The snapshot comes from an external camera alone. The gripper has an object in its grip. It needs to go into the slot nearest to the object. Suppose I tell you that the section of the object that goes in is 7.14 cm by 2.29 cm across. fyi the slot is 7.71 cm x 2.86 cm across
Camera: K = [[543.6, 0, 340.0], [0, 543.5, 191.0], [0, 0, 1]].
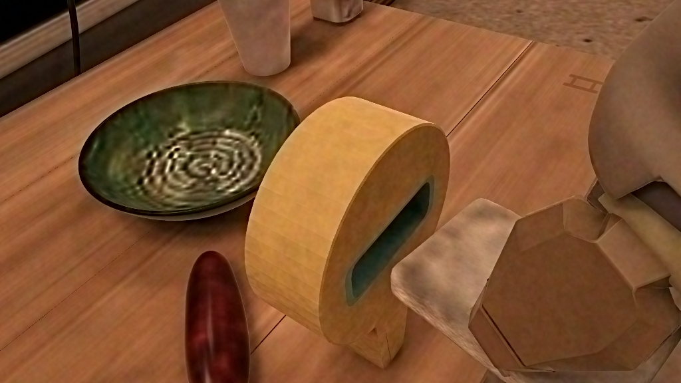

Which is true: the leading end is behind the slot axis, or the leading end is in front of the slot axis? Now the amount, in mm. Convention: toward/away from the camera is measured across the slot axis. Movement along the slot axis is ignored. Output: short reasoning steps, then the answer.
Leading end at (435, 239), slot at (393, 237)
Gap along the axis ≈ 23.6 mm
Pushed straight in, it lands at (395, 221)
Its miss has a component of 5.1 px toward the viewer
Scale that way ≈ 0.69 px/mm
Offset = 5.1 / 0.69 = 7.4 mm
Answer: 7.4 mm in front

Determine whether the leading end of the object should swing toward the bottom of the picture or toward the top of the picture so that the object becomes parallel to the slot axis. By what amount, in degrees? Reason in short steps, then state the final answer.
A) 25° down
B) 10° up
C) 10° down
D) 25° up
Leading end at (435, 239)
50 mm back along its center line: (520, 298)
If it were straight, that would be at (531, 283)
The difference has a component of 18.3 px toward the bottom of the picture
At about 2.19 px/mm, that's 18.3 / 2.19 = 8.4 mm
Its back end leans asin(8.4 / 50) = 10° that way, so its leading end points toward the top of the picture
Answer: C
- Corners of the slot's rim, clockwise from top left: (430, 177), (428, 212), (353, 303), (350, 268)
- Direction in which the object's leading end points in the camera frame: [-0.67, -0.48, 0.56]
